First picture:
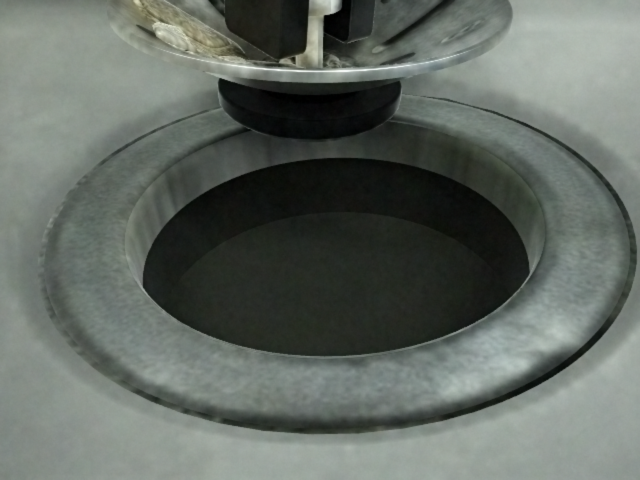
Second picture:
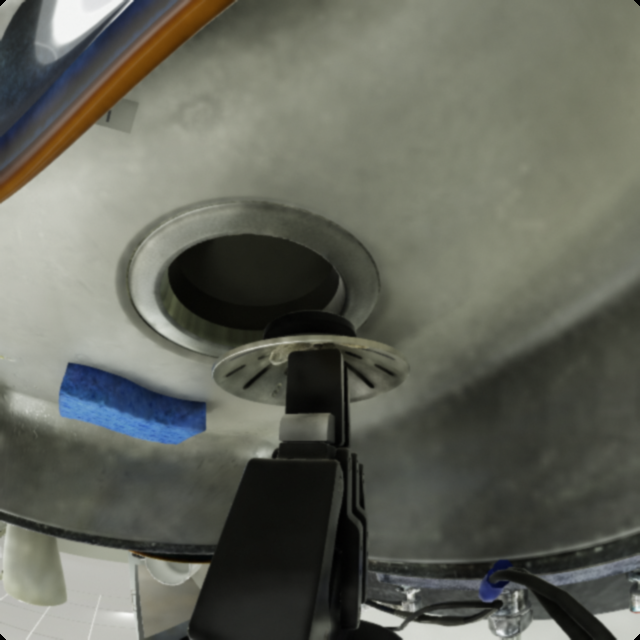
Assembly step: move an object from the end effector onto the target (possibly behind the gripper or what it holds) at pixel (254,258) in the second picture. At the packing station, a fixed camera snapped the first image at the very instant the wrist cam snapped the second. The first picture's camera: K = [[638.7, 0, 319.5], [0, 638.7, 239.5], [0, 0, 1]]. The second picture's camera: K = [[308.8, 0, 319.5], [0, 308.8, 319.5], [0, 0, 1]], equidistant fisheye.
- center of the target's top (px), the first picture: (336, 310)
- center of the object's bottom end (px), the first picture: (309, 107)
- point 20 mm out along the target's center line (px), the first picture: (333, 242)
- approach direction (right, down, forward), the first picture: [0.04, 0.81, 0.59]
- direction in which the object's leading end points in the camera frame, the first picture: [-0.02, 0.80, 0.60]
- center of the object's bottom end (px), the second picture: (309, 329)
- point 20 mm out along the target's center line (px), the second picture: (252, 289)
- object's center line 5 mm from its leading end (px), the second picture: (309, 339)
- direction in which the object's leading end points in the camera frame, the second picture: [-0.04, -0.87, 0.50]
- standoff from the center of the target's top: 40.0 mm
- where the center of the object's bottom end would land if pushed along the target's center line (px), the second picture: (304, 264)
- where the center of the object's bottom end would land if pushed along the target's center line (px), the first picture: (317, 245)

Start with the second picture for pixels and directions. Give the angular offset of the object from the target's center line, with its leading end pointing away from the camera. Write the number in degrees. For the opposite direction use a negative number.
-3

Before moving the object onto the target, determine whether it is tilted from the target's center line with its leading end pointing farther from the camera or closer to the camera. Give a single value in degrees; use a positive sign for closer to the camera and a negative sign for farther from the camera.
+3

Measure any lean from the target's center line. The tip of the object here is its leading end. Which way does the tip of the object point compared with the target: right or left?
Right

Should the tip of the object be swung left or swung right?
It should be swung left.

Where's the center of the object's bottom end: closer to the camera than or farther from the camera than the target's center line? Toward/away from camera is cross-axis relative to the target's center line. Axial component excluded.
farther

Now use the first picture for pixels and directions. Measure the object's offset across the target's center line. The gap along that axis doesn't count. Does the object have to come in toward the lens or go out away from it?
in

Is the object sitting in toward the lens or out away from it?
out
